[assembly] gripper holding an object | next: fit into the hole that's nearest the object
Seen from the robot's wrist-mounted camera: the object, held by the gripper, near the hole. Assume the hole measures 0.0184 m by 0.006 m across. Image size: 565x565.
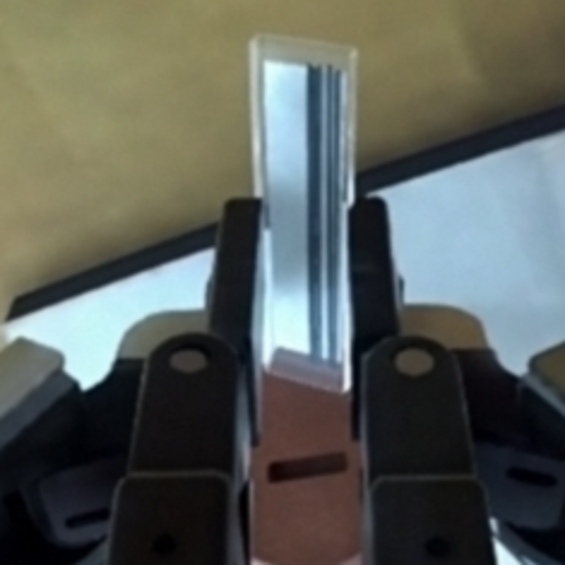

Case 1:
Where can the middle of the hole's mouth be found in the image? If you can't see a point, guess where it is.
[307, 467]
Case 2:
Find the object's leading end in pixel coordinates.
[307, 378]
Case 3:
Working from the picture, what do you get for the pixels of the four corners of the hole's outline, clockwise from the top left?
[267, 462], [346, 450], [348, 471], [267, 484]
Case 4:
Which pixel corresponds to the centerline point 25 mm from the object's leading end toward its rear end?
[304, 272]
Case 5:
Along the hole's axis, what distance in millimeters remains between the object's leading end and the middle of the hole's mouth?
33 mm
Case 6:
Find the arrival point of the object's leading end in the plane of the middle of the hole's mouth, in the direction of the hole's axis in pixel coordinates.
[341, 477]
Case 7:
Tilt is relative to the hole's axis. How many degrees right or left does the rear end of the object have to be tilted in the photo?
12° left.
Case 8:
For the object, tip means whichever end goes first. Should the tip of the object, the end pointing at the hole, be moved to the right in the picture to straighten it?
Yes
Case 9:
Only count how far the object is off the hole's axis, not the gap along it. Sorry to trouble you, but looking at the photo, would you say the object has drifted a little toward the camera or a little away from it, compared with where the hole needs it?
toward
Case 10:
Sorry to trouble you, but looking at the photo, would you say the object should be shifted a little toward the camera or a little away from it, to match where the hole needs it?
away
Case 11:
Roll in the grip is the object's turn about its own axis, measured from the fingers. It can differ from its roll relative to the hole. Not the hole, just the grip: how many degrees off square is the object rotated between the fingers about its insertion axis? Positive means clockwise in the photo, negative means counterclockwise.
23°
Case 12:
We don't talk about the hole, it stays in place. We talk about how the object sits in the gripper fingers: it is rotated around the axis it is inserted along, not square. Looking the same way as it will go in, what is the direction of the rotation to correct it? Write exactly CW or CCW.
CCW
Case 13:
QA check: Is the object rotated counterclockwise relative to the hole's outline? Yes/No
No
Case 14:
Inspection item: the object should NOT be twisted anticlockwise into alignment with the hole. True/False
False
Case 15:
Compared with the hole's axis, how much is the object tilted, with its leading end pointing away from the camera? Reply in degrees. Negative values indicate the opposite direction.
-1
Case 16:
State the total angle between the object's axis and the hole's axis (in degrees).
12
